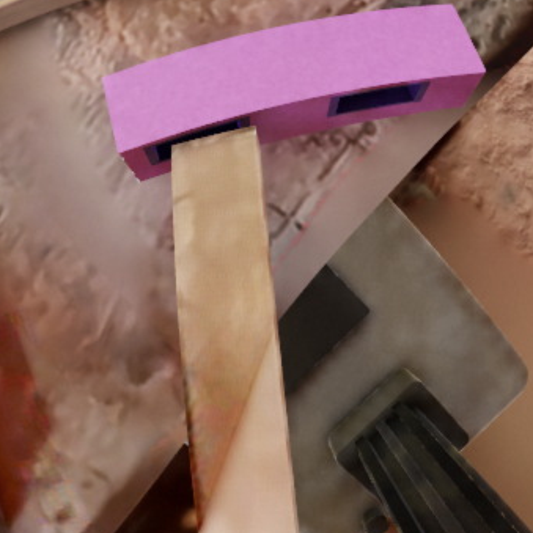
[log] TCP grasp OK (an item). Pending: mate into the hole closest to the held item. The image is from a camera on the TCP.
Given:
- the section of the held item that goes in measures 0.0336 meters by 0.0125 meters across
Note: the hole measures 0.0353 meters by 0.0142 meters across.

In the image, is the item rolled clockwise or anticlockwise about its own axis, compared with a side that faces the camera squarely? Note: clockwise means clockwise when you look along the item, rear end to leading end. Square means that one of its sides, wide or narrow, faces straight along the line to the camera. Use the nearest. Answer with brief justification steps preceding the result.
Across its leading end, its midline runs from (175, 150) to (257, 133)
Square to the camera, that would run from (173, 146) to (258, 138)
So it's rolled about 12° anticlockwise
Answer: Anticlockwise
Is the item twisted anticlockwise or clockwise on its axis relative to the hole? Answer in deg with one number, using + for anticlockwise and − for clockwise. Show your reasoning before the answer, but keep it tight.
Across its leading end, its midline runs from (175, 150) to (257, 133)
Matched to the hole, that would run from (174, 148) to (257, 136)
So it's rolled about 6° anticlockwise
Answer: 6
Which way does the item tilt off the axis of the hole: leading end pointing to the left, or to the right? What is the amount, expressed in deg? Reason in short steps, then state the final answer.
Leading end at (215, 141)
50 mm back along its center line: (224, 253)
If it were straight, that would be at (248, 254)
The difference has a component of 23.4 px to the left
At about 2.74 px/mm, that's 23.4 / 2.74 = 8.5 mm
Its rear end leans asin(8.5 / 50) = 10° that way, so its leading end points to the right
Answer: Right, 10°
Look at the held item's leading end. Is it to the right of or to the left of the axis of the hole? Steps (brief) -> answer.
Leading end at (215, 141), hole at (198, 140)
Gap along the axis ≈ 3.2 mm
Pushed straight in, it lands at (213, 135)
Its miss has a component of 16.5 px to the right
Scale that way ≈ 2.54 px/mm
Offset = 16.5 / 2.54 = 6.5 mm
Answer: Right
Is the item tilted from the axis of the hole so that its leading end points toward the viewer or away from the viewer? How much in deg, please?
Away, 8°
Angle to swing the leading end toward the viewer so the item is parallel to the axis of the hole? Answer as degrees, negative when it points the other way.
8
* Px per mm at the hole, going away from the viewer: 1.1
